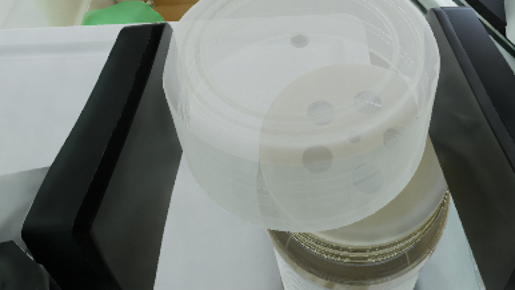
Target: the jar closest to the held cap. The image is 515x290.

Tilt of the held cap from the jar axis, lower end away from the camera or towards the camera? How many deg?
towards, 6°

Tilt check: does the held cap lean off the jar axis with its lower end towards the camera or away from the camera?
towards

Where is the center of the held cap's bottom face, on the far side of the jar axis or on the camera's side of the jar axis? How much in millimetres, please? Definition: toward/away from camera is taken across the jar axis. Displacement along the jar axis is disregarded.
camera's side, 2.5 mm

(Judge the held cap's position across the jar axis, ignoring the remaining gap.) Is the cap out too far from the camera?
No

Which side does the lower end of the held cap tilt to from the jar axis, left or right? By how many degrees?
0°

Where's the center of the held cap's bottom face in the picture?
x=303, y=112

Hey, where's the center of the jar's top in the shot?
x=354, y=136

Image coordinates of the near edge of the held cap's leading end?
x=297, y=232

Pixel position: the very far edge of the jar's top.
x=350, y=60

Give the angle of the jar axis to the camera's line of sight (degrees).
30°

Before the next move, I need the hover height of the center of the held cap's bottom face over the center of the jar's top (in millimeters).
12.6 mm

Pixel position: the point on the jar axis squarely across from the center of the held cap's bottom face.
x=356, y=100

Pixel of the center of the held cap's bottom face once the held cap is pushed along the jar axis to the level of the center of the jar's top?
x=306, y=147

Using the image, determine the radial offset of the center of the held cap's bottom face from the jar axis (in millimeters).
10.1 mm
